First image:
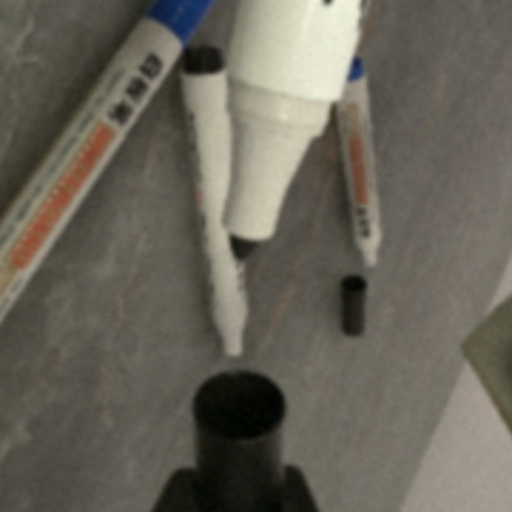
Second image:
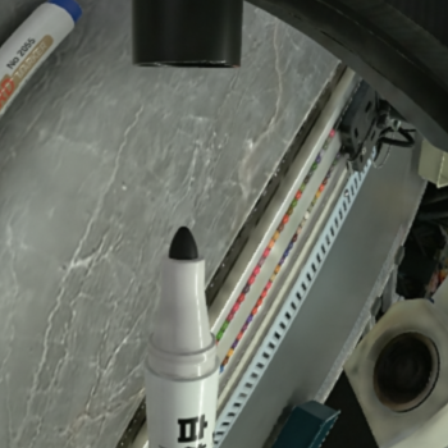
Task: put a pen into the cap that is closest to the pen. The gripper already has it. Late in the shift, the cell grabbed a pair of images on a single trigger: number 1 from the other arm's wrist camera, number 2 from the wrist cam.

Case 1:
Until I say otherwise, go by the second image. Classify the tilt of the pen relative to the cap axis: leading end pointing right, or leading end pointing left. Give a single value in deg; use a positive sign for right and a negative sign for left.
0
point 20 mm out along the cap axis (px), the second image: x=183, y=200
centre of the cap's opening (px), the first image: x=239, y=402
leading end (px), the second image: x=183, y=226
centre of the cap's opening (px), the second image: x=186, y=65
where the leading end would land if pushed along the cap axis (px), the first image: x=239, y=403
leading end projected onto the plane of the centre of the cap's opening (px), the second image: x=186, y=65
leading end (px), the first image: x=238, y=260
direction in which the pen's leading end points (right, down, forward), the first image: [-0.22, 0.91, 0.34]
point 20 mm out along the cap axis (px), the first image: x=238, y=287
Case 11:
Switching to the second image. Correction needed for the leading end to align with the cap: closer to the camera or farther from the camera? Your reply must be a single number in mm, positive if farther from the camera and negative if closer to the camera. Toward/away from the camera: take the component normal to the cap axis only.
0
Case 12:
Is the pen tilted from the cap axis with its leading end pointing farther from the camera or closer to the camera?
farther
